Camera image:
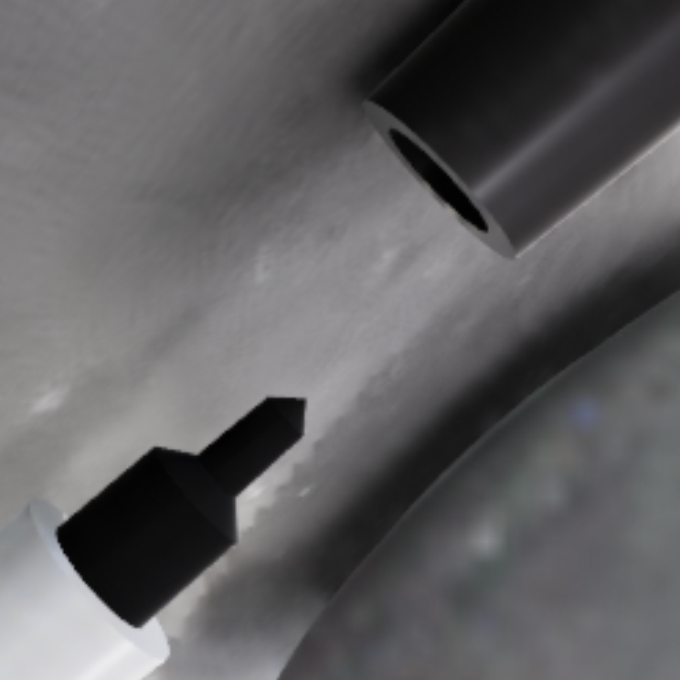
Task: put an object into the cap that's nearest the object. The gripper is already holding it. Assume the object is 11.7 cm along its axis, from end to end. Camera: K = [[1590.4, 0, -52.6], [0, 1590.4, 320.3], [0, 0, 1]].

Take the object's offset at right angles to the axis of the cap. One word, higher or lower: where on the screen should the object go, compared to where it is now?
higher

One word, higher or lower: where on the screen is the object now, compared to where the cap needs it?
lower
